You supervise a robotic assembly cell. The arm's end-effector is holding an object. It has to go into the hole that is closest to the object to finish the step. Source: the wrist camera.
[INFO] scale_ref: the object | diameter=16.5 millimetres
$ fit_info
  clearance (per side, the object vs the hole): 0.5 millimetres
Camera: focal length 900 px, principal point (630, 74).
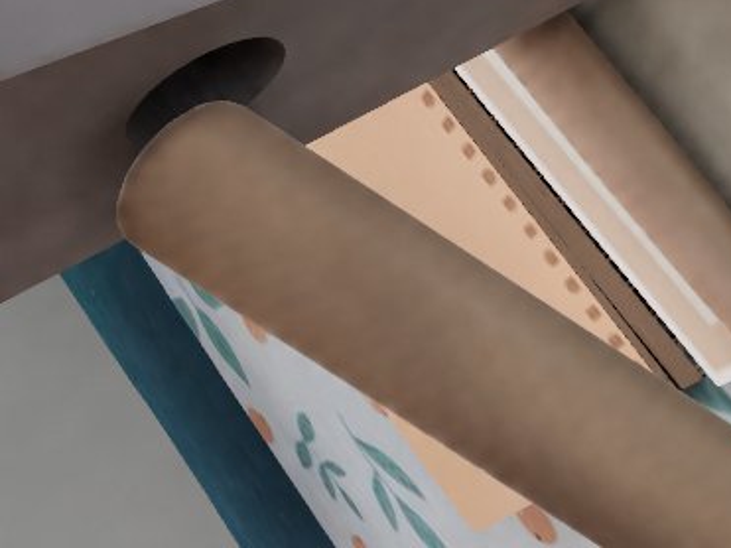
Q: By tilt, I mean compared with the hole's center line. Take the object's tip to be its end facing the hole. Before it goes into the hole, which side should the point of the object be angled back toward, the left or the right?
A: It should be angled back toward the right.
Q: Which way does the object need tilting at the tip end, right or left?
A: Right
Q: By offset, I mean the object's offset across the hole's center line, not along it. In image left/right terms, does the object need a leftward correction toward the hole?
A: No
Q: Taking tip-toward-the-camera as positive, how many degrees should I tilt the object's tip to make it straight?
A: -2 degrees
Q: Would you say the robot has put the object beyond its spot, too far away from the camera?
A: No
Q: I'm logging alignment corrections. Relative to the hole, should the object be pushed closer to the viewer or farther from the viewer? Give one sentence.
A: It should be pushed farther from the viewer.
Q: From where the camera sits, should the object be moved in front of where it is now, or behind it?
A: behind
